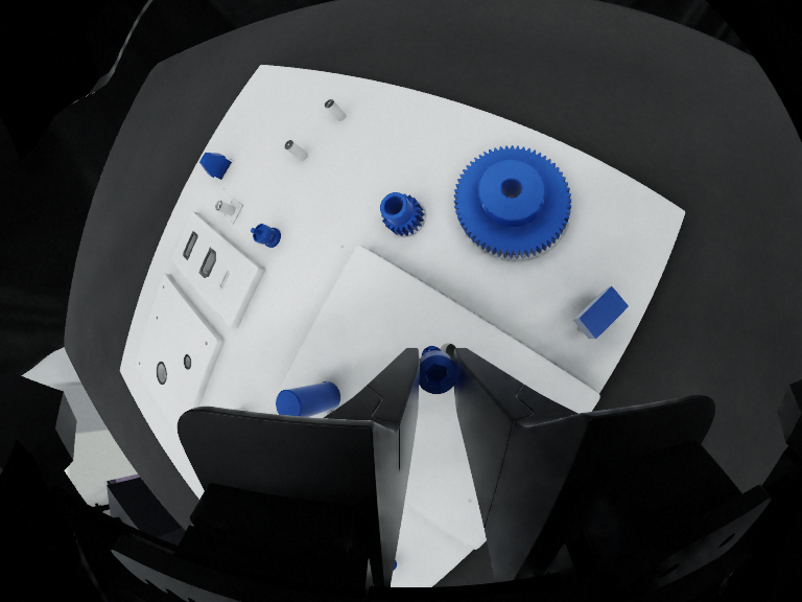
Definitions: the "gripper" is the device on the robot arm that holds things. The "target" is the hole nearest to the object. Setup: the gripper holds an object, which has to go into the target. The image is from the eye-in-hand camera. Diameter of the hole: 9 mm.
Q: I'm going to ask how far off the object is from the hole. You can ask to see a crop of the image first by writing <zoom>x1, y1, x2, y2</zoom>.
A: <zoom>380, 290, 490, 400</zoom>
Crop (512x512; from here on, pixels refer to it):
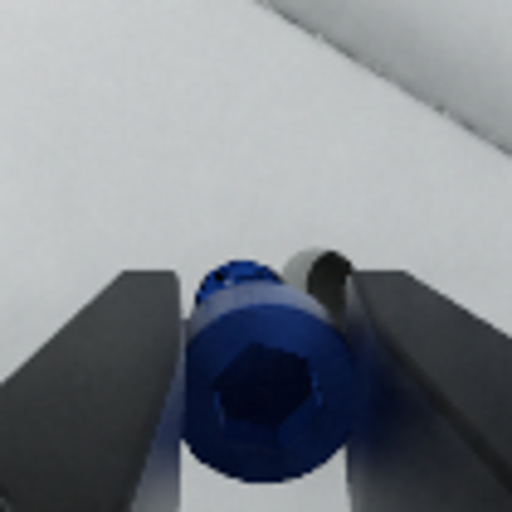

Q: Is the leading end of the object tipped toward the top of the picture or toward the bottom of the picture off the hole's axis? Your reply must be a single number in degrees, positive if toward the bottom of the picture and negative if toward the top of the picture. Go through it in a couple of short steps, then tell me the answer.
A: Leading end at x=241, y=305
20 mm back along its center line: x=258, y=364
If it were straight, that would be at x=169, y=318
The difference has a component of 45.6 px toward the bottom of the picture
At about 13.6 px/mm, that's 45.6 / 13.6 = 3.4 mm
Its rear end leans asin(3.4 / 20) = 10° that way, so its leading end points toward the top of the picture
=> -10

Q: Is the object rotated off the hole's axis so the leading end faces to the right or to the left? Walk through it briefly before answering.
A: Leading end at x=241, y=305
20 mm back along its center line: x=258, y=364
If it were straight, that would be at x=169, y=318
The difference has a component of 83.9 px to the right
At about 13.29 px/mm, that's 83.9 / 13.29 = 6.3 mm
Its rear end leans asin(6.3 / 20) = 18° that way, so its leading end points to the left
=> left

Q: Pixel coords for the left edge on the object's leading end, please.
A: x=192, y=308

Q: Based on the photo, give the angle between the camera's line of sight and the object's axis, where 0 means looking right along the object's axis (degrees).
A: 13 deg

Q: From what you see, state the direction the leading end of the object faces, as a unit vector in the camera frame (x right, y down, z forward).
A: [0.03, -0.06, 1.00]

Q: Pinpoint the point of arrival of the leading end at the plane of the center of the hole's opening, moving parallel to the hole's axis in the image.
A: x=322, y=290
